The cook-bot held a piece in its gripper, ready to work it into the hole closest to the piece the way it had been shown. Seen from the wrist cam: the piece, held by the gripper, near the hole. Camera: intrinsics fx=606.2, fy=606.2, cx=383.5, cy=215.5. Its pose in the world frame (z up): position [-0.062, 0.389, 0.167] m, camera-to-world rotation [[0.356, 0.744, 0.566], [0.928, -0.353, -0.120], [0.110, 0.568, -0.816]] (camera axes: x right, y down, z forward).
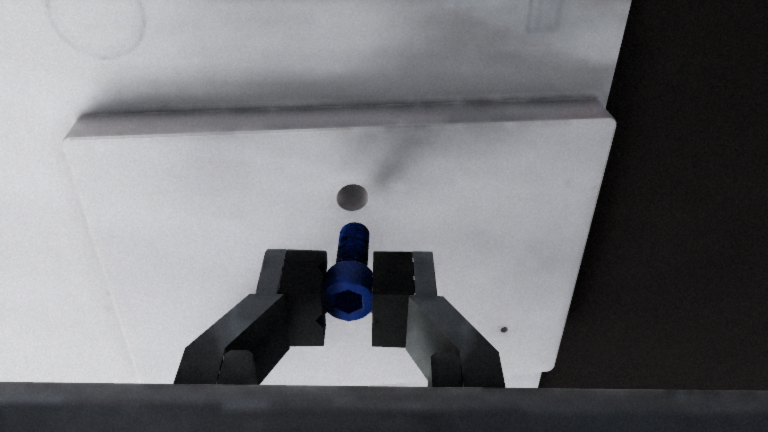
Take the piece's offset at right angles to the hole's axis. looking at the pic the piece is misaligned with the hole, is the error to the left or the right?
to the left
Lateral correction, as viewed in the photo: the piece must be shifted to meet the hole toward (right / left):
Right
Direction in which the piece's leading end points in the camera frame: [0.01, -0.55, 0.83]
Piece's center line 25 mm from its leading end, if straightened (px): (361, 294)
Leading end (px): (354, 233)
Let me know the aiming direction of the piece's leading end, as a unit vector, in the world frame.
[0.07, 0.11, -0.99]
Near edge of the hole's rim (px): (351, 184)
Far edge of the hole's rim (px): (354, 210)
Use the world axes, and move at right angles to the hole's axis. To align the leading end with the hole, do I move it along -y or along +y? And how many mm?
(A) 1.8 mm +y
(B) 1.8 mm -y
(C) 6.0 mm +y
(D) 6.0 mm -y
A
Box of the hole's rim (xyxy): [337, 184, 368, 210]
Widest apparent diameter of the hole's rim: 31 px
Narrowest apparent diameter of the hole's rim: 26 px
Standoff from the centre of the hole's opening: 12.0 mm
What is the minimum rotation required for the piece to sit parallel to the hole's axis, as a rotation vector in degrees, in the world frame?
[-6, 4, 0]
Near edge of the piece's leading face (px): (353, 221)
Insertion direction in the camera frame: [-0.11, -0.57, 0.82]
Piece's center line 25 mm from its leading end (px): (349, 292)
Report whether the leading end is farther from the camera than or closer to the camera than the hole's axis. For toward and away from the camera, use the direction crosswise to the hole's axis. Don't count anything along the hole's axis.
Farther
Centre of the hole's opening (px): (352, 198)
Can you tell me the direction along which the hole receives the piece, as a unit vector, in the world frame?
[0.00, 0.00, -1.00]
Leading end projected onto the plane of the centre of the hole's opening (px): (351, 209)
